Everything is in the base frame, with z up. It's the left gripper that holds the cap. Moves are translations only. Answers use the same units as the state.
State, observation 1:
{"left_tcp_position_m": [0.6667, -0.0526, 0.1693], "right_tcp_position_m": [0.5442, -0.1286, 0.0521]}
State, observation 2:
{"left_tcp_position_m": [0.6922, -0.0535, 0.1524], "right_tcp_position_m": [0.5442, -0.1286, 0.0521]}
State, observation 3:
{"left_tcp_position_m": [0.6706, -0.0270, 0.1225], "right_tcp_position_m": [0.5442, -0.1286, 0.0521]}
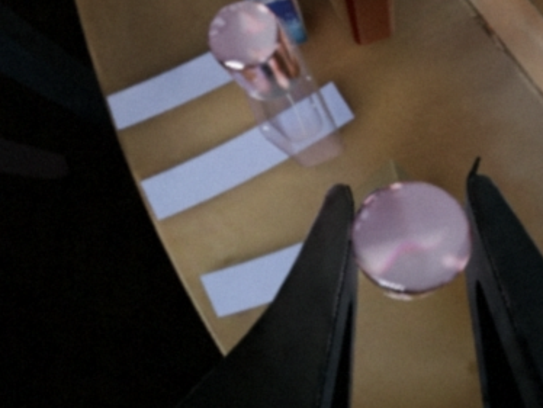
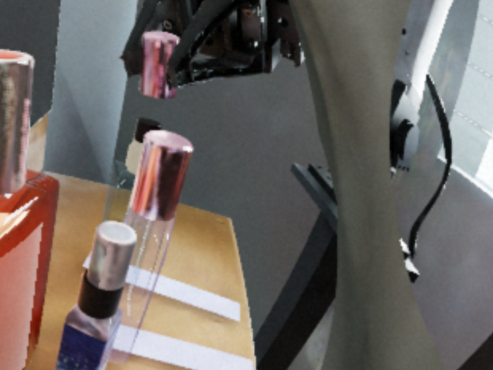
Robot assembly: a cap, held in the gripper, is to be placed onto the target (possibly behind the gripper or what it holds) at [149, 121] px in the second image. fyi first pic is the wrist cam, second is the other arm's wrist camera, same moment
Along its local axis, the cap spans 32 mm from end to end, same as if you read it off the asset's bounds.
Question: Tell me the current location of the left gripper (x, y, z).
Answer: [0.6706, -0.0270, 0.1225]
